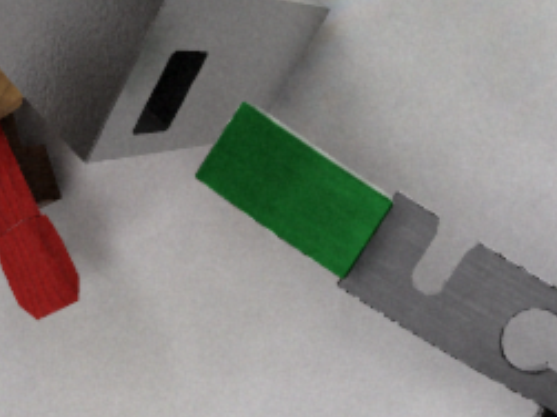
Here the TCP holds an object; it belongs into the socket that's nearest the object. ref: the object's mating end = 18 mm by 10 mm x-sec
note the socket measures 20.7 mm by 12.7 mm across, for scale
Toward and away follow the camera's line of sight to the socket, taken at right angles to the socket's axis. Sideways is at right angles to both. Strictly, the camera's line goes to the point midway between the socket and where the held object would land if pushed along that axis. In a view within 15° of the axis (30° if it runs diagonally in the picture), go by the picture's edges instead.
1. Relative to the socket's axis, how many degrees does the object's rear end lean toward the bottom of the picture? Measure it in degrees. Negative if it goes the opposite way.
-5

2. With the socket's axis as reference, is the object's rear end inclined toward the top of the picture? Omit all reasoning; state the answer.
yes

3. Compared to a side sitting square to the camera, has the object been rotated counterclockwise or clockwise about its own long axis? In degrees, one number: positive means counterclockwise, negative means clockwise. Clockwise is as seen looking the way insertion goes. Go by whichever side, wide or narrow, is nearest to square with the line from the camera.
8

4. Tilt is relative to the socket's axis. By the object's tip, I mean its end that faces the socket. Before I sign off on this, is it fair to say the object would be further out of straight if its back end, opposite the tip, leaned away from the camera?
Yes

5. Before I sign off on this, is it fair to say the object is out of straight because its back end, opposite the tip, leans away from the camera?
Yes

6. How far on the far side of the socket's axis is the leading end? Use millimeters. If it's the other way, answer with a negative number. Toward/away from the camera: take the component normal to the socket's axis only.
-0.4

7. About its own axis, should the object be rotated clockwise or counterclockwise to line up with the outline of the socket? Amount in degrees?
16° counterclockwise

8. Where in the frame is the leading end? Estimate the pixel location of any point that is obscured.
[223, 139]

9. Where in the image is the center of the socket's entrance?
[170, 92]

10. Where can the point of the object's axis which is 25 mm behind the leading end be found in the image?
[327, 211]

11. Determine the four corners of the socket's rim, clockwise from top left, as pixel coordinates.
[173, 50], [209, 51], [167, 131], [130, 135]

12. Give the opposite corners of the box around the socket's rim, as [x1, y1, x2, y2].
[130, 50, 209, 135]

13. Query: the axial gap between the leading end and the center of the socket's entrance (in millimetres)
16.2

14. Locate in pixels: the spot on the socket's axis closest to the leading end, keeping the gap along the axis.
[223, 140]

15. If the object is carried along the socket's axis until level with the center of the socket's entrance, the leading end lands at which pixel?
[170, 91]

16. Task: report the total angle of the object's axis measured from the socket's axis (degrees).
10
